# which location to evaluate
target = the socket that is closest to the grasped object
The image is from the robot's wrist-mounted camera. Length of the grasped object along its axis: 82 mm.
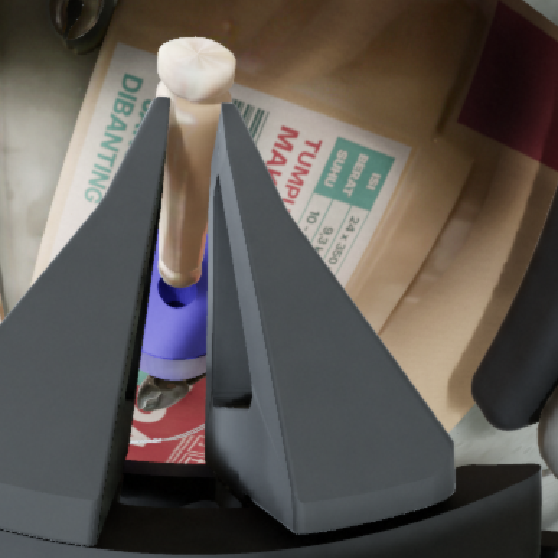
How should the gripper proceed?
Tilt the grasped object's back end 9° toward the viewer, pivoting on its leading end. Shift the grasped object 5.1 mm away from the viewer. Then guide it straight in.
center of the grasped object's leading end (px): (179, 270)
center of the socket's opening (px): (177, 289)
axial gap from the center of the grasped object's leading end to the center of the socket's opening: 32.3 mm
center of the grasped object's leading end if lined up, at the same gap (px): (178, 256)
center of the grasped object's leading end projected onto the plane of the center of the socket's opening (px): (177, 300)
